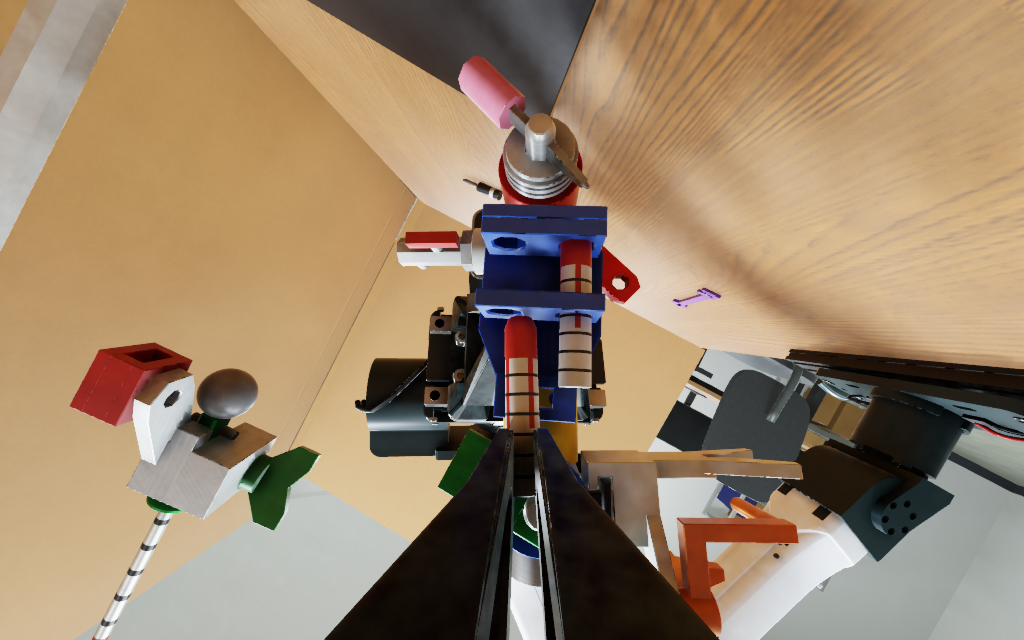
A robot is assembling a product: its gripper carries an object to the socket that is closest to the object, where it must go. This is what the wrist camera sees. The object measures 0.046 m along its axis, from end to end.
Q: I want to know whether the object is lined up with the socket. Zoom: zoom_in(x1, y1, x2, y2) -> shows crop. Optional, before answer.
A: zoom_in(430, 270, 590, 430)
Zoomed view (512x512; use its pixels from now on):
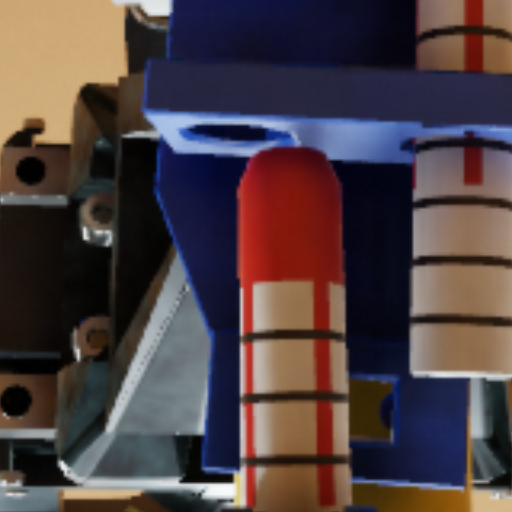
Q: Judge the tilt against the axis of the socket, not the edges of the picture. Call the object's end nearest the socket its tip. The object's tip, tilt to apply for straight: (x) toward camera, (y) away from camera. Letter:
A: x
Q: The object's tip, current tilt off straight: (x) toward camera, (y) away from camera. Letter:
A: y
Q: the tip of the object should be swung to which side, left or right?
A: right
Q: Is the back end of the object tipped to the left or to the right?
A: right
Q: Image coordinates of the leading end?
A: (288, 154)
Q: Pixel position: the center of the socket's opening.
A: (239, 135)
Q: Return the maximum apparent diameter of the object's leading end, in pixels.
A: 87
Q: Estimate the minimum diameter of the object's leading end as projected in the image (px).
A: 23
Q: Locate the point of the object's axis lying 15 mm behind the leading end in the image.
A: (292, 323)
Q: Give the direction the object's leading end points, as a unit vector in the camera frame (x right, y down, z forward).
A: [-0.01, -0.97, 0.26]
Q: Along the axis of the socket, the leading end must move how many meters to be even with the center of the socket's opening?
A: 0.0019 m
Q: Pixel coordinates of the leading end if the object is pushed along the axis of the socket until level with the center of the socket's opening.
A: (289, 134)
